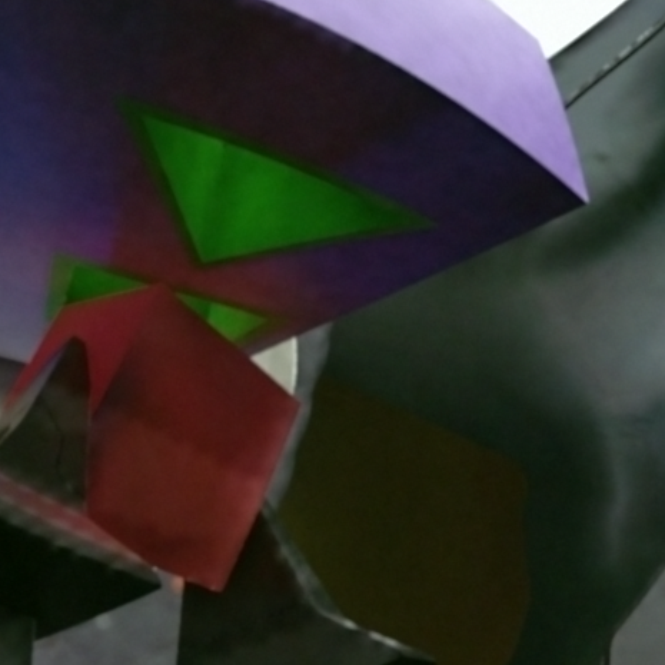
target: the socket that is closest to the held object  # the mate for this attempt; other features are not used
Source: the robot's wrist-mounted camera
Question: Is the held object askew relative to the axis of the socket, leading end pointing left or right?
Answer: right
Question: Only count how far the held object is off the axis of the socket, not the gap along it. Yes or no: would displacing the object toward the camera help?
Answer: No
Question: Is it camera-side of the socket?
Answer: Yes.
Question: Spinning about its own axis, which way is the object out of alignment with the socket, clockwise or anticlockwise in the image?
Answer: It's out clockwise.
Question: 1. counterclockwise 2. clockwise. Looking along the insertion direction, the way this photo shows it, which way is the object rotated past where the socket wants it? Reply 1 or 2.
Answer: 2
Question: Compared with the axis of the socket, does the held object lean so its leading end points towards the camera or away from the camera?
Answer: away
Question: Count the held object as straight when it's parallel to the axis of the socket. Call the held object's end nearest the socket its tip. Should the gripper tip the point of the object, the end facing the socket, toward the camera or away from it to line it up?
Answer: Toward the camera
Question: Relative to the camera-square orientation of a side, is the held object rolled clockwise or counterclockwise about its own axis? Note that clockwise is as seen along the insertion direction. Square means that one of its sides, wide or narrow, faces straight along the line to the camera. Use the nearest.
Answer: clockwise
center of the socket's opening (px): (149, 319)
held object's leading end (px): (174, 351)
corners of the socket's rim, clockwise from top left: (72, 265), (268, 319), (201, 357), (59, 321)
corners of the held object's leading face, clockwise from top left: (61, 305), (163, 281), (303, 403), (182, 393)
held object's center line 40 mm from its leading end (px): (104, 491)
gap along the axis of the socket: 11.0 mm
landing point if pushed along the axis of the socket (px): (182, 311)
